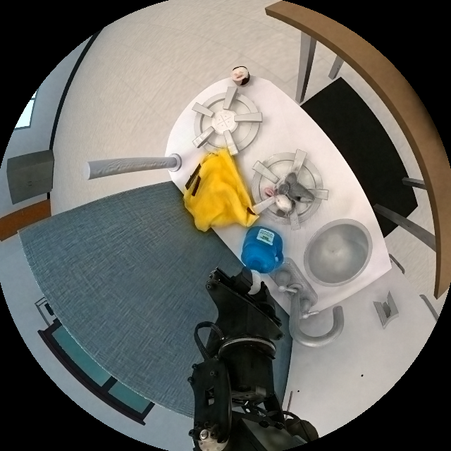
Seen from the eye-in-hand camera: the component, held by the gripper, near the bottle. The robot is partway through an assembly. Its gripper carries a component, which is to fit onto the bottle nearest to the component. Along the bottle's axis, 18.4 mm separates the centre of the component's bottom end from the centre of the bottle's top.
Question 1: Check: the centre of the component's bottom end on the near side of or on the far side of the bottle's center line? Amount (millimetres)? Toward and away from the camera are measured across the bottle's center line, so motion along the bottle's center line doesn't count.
0.9 mm to the far side
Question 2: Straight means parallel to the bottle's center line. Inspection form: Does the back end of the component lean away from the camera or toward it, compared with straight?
The back end leans 12° toward the camera.
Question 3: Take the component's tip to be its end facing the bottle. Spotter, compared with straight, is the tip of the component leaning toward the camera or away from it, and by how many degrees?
Away from the camera, 12°
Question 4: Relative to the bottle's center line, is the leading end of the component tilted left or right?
left
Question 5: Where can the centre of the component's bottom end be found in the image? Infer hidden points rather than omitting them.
(251, 278)
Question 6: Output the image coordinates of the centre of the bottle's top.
(254, 269)
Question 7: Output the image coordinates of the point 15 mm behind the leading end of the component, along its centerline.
(251, 284)
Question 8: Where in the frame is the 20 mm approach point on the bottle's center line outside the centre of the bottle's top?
(251, 278)
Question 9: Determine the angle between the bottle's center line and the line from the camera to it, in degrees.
36
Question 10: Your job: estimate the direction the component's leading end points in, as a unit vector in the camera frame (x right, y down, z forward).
[0.11, -0.18, 0.98]
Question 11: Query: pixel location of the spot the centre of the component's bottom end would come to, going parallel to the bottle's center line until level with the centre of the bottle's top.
(254, 270)
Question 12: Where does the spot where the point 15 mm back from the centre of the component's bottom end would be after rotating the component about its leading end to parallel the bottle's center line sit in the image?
(248, 285)
